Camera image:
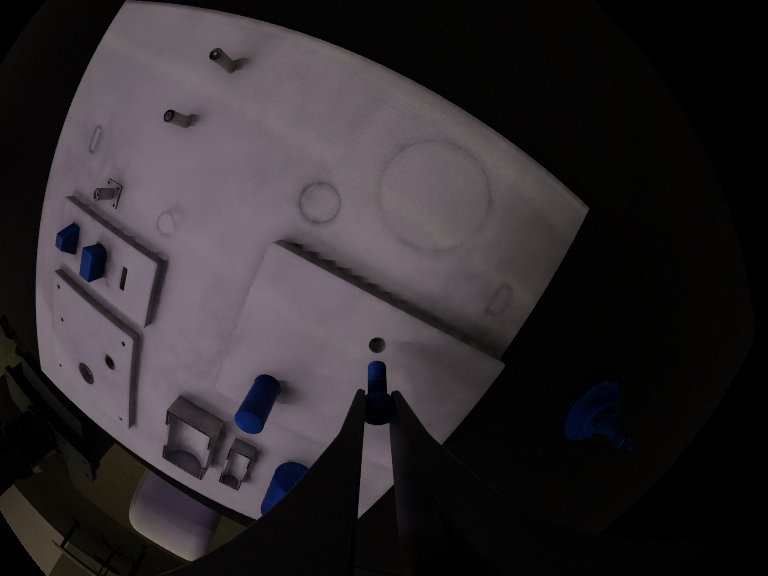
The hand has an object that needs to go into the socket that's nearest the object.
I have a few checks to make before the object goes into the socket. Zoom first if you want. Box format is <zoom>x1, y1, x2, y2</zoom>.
<zoom>310, 310, 450, 450</zoom>
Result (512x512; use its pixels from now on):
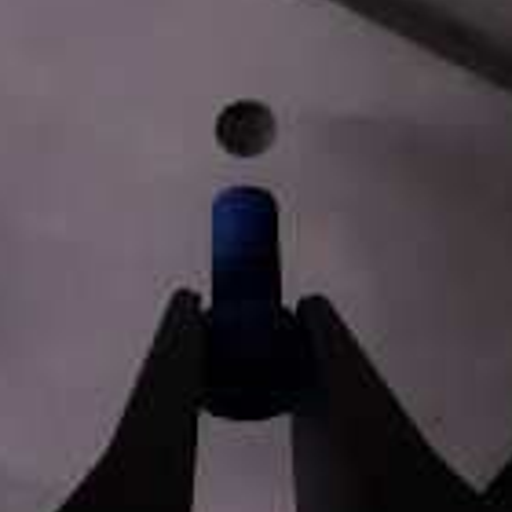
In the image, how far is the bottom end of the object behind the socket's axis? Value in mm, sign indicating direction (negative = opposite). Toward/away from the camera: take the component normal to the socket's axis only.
-3.4
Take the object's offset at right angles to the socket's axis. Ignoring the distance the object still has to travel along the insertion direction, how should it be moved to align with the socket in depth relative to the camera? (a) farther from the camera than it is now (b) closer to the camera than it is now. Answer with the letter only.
a
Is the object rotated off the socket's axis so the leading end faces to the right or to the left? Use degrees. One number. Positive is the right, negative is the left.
0.8
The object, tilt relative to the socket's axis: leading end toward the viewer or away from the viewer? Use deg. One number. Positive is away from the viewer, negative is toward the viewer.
-14.9
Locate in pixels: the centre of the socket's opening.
x=247, y=129
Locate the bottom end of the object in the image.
x=244, y=205
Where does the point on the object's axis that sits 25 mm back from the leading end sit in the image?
x=246, y=366
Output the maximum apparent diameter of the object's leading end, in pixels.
66 px
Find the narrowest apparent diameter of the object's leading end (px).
46 px
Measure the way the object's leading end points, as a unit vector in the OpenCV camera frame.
[-0.02, -0.50, 0.86]
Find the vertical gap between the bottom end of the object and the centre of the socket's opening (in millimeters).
28.2 mm
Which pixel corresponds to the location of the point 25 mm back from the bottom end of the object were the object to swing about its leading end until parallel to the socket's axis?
x=247, y=323
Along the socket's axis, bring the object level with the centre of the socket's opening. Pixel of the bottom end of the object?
x=242, y=109
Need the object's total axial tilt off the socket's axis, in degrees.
14.9°
